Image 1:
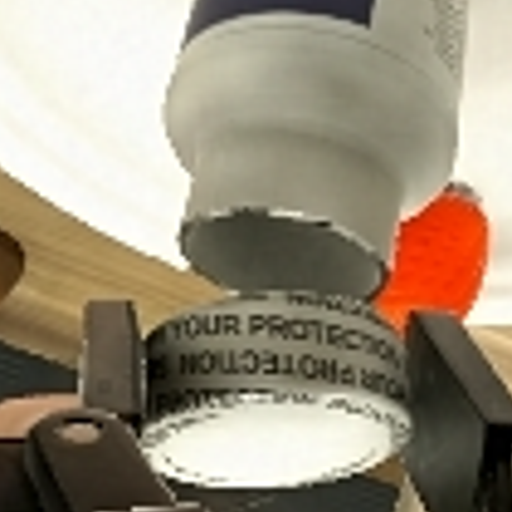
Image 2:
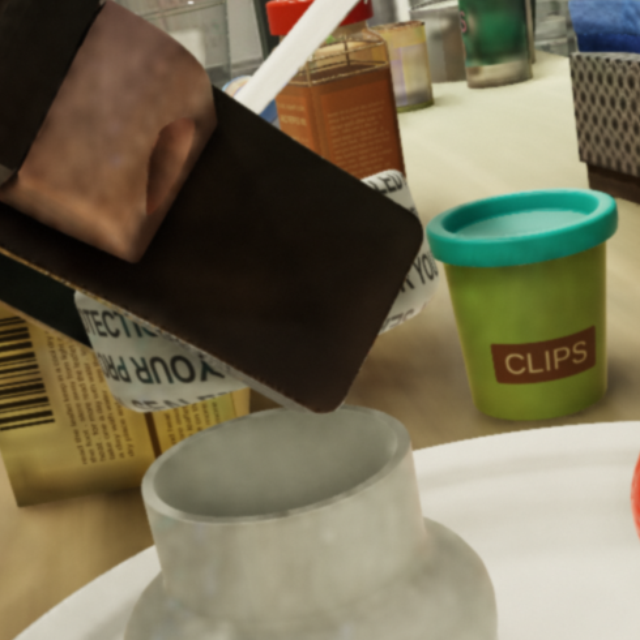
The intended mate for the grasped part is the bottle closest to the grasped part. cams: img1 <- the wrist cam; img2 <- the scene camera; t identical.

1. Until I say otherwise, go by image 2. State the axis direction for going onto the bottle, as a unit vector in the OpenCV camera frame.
[0.17, 0.90, 0.39]
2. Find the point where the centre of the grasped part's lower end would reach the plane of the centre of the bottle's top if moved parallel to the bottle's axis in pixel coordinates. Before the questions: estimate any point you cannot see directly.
[300, 445]
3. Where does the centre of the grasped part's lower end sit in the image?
[282, 353]
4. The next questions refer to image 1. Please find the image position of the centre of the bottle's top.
[282, 263]
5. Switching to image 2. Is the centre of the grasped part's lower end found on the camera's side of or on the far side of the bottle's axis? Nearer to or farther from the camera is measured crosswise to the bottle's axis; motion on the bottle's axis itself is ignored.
Far side
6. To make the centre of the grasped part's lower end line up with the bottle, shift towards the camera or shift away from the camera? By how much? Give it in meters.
Towards, 0.002 m
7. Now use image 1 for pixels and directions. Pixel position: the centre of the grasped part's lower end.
[267, 347]
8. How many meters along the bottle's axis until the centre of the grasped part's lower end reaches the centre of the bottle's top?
0.012 m
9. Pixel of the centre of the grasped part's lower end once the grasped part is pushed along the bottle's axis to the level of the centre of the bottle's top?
[283, 275]
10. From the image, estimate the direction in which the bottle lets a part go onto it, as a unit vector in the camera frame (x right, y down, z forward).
[0.25, -0.87, 0.43]
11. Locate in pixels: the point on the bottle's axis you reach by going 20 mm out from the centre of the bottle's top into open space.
[255, 391]
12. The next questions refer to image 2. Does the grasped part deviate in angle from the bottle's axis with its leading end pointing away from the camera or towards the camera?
Towards
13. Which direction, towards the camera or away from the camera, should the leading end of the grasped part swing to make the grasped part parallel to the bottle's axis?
Away
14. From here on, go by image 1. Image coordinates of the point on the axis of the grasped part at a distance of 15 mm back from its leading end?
[274, 445]
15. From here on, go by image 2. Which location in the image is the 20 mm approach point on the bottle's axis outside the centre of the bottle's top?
[241, 295]
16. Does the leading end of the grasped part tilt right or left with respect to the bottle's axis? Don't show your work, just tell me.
Right
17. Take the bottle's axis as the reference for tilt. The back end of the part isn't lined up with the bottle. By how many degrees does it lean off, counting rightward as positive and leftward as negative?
-9.3°
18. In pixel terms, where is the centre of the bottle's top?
[274, 457]
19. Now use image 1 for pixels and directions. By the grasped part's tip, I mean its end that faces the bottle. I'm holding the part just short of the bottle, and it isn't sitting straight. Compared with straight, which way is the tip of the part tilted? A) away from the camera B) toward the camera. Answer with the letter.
A
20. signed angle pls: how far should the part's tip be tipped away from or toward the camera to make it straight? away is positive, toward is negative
-3.3°
